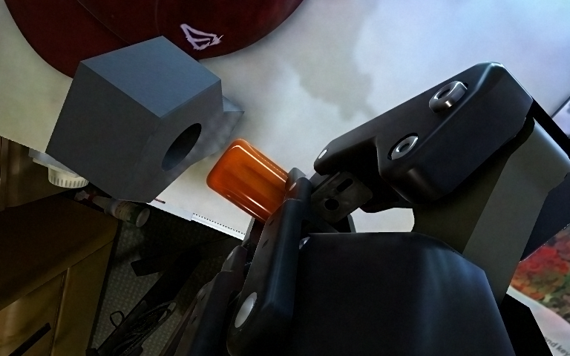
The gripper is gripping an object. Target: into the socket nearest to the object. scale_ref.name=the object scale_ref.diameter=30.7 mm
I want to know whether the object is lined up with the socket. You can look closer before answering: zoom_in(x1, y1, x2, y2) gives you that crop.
zoom_in(110, 50, 280, 220)
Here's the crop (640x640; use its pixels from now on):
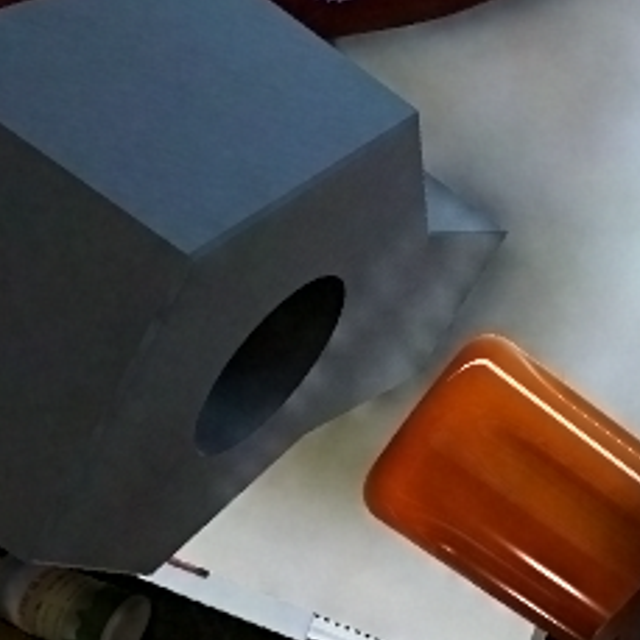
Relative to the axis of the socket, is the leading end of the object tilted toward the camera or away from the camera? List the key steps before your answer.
If it were straight, the object would be seen about 81° from end-on
It's seen about 88° from end-on
Its tail end leans 88 - 81 = 7° away from the camera, so its leading end points toward the camera
=> toward
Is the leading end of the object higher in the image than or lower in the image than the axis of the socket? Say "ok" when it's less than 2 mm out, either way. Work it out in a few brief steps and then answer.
Leading end at [416, 409], socket at [274, 366]
Gap along the axis ≈ 21.6 mm
Pushed straight in, it lands at [285, 316]
Its miss has a component of 47.2 px up in the image
Scale that way ≈ 7.11 px/mm
Offset = 47.2 / 7.11 = 6.6 mm
=> higher
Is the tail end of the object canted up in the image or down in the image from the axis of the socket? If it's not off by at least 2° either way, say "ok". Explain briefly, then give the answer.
Leading end at [416, 409]
30 mm back along its center line: [589, 533]
If it were straight, that would be at [592, 533]
The difference has a component of 0.6 px down in the image
At about 6.95 px/mm, that's 0.6 / 6.95 = 0.1 mm
Its tail end leans asin(0.1 / 30) = 0° that way
=> ok
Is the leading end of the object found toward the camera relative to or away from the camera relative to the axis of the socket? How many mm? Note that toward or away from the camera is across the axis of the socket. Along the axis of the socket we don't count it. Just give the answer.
toward, 9.5 mm
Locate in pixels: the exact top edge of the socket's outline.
[342, 279]
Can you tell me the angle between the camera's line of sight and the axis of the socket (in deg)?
73°
